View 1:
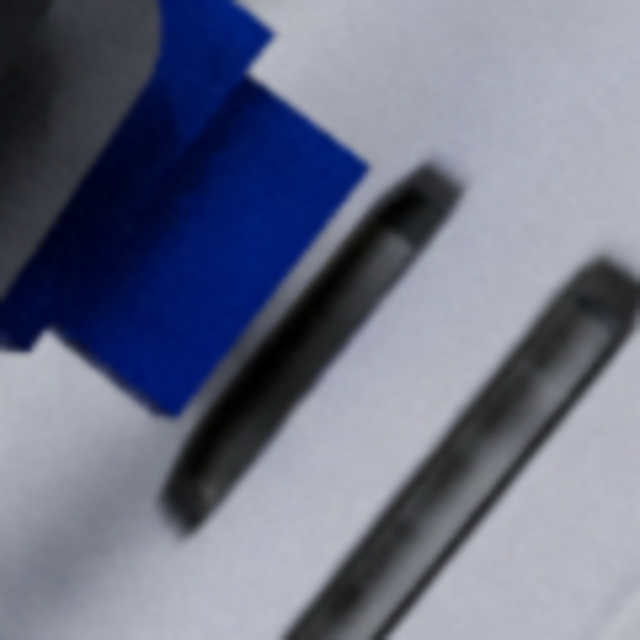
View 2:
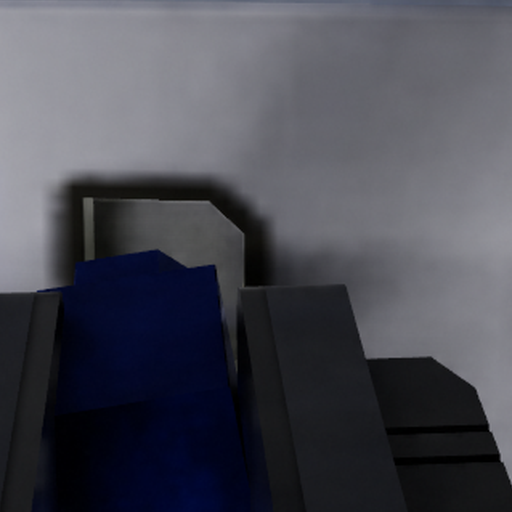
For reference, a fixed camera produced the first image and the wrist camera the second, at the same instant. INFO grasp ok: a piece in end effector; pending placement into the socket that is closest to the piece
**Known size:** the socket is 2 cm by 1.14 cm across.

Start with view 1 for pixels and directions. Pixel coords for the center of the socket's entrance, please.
[304, 342]
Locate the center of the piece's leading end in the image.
[259, 294]
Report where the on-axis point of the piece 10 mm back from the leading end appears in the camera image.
[111, 176]
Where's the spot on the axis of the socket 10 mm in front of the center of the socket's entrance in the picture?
[158, 227]
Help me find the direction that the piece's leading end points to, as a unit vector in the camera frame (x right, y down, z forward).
[0.78, 0.62, 0.11]
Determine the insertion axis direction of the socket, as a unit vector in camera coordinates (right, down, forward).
[0.78, 0.60, 0.19]
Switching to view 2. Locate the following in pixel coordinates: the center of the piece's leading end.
[151, 360]
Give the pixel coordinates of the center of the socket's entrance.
[164, 330]
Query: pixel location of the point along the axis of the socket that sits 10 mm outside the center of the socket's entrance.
[157, 396]
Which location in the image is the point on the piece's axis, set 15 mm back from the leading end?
[156, 468]
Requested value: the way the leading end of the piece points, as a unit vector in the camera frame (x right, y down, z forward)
[-0.05, -0.29, 0.95]
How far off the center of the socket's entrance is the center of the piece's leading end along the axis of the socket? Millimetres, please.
3.7 mm
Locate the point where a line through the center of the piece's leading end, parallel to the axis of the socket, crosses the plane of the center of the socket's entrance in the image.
[153, 336]
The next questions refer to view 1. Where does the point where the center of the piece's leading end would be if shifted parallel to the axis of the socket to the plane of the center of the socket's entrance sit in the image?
[313, 337]
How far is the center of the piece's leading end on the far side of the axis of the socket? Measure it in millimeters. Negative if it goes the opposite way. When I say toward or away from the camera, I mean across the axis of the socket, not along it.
-0.7
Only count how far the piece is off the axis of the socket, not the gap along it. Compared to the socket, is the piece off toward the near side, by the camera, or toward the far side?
Toward the near side, 0.7 mm.
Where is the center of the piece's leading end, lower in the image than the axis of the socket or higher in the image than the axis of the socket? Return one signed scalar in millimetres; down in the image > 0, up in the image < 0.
-0.5
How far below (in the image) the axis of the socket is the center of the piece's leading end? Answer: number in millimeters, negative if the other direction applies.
-0.5
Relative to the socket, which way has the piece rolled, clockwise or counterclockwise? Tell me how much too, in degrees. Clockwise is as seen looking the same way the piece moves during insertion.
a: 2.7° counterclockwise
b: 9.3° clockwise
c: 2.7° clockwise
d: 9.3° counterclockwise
d
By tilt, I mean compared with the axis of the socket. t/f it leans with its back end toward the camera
false
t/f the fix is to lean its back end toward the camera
true
